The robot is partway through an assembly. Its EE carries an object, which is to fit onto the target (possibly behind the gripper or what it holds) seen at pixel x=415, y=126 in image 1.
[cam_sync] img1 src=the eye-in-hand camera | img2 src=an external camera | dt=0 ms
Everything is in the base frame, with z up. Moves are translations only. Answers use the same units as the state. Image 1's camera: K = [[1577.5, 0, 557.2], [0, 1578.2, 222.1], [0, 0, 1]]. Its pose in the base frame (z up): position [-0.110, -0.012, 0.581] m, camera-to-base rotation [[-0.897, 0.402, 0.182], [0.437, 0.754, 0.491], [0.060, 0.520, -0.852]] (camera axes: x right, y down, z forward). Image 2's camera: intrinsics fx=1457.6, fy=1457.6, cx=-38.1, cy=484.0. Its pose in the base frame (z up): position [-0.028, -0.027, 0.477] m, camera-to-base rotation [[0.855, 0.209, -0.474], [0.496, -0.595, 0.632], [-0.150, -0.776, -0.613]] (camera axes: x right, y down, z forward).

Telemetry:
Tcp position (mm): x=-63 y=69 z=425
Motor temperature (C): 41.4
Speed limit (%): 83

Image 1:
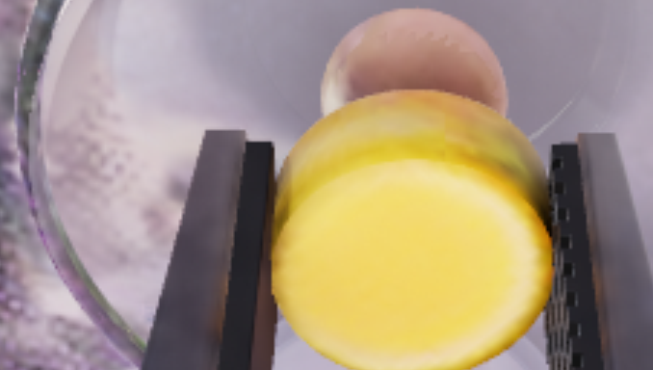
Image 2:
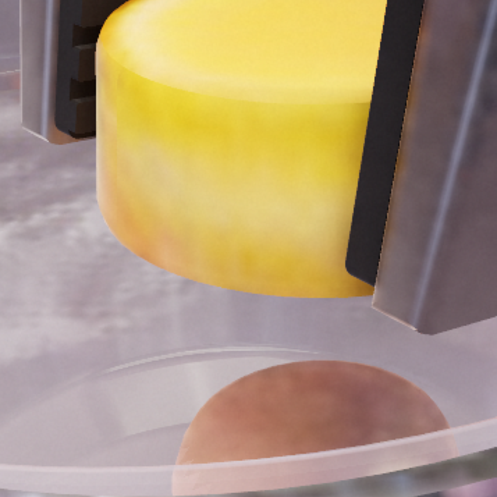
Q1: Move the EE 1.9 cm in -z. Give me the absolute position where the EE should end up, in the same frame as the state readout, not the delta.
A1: x=-63 y=69 z=406

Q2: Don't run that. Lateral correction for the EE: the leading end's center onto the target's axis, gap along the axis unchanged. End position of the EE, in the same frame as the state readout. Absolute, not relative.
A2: x=-63 y=69 z=425
